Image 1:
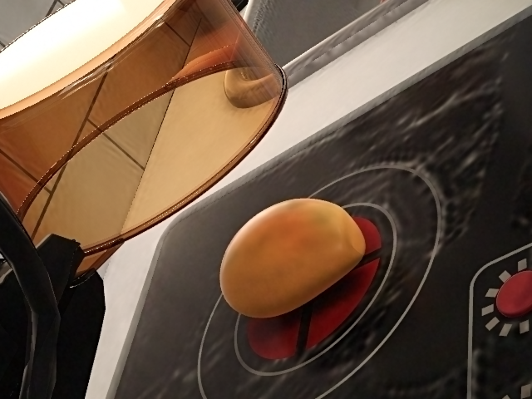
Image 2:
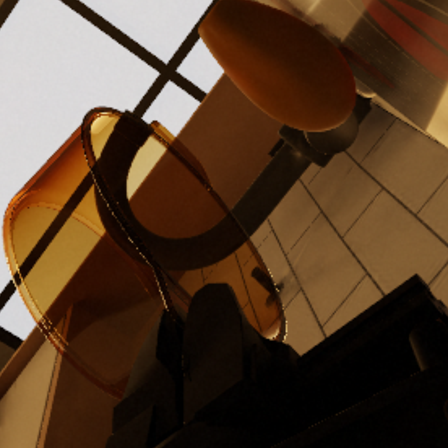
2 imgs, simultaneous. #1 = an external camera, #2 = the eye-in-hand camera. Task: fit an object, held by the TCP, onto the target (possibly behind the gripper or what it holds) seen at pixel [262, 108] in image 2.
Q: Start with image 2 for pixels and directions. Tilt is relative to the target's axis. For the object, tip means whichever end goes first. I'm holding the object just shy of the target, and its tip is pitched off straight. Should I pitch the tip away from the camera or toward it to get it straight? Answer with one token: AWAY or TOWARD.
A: AWAY
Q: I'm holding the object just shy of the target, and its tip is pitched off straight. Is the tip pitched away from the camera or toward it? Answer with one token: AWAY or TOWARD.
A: TOWARD
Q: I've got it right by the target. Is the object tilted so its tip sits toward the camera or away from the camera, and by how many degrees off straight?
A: Tip toward the camera, 4°
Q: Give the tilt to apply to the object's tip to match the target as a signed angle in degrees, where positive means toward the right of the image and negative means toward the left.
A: -13°
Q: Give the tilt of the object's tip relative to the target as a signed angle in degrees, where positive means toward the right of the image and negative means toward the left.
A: +13°
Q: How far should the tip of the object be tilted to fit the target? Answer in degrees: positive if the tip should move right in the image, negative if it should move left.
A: -13°
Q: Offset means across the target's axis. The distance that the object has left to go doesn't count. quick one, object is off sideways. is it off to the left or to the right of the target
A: to the right
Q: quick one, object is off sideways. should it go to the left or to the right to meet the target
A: to the left
